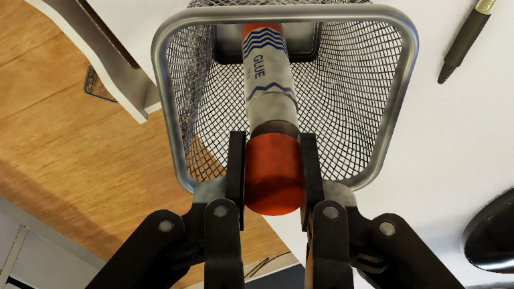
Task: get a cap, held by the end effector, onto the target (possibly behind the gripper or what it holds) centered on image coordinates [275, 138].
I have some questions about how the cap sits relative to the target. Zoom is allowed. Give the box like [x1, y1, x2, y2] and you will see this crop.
[200, 80, 330, 210]
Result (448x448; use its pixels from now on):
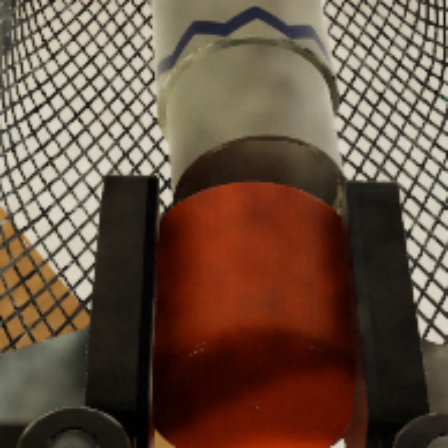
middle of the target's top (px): (260, 201)
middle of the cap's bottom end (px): (250, 256)
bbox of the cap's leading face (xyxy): [146, 180, 354, 325]
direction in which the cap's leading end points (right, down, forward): [0.01, -0.70, 0.71]

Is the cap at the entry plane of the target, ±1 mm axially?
no
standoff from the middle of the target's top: 9.4 mm
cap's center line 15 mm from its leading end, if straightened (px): (259, 344)
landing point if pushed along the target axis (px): (244, 206)

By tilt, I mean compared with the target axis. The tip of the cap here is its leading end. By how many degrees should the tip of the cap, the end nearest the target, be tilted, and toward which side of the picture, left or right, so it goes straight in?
3° to the left

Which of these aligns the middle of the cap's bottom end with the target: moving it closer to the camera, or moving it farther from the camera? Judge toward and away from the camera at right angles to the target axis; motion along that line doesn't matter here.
closer

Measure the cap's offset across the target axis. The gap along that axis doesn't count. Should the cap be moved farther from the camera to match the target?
No
